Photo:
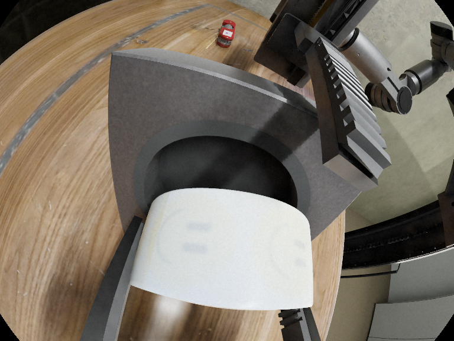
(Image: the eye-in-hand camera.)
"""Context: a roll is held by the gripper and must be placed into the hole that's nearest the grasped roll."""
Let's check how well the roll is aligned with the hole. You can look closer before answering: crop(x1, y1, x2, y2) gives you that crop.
crop(70, 61, 350, 341)
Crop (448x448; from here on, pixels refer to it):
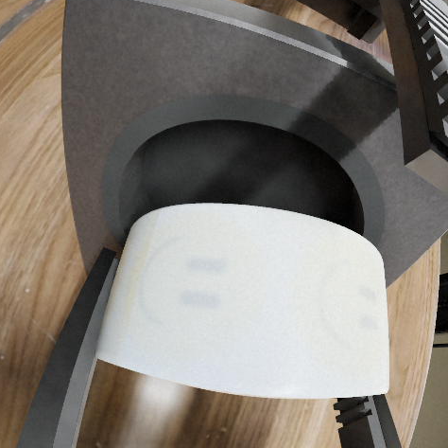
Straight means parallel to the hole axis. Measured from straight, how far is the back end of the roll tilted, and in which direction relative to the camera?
15°, away from the camera
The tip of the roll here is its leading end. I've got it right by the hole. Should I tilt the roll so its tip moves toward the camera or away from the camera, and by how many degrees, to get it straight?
Tip away from the camera, 15°
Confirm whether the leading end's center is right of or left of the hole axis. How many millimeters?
Right, 6.3 mm
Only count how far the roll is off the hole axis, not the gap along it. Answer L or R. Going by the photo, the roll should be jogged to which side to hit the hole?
L
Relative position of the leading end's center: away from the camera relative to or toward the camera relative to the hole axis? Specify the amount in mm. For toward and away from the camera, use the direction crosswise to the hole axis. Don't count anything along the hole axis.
Away, 5.0 mm
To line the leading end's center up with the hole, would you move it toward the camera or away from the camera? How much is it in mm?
Toward, 5.0 mm
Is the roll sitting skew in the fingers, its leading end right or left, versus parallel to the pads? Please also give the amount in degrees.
0 deg
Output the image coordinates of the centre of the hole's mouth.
(233, 235)
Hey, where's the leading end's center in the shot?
(251, 272)
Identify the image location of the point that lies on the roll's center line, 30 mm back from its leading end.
(234, 388)
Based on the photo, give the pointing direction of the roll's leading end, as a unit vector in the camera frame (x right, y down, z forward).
[0.13, -0.77, 0.62]
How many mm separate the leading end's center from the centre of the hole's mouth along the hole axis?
7.2 mm
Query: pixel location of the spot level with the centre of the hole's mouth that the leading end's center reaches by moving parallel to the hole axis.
(254, 251)
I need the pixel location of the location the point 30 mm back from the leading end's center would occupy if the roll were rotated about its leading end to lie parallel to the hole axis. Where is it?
(234, 385)
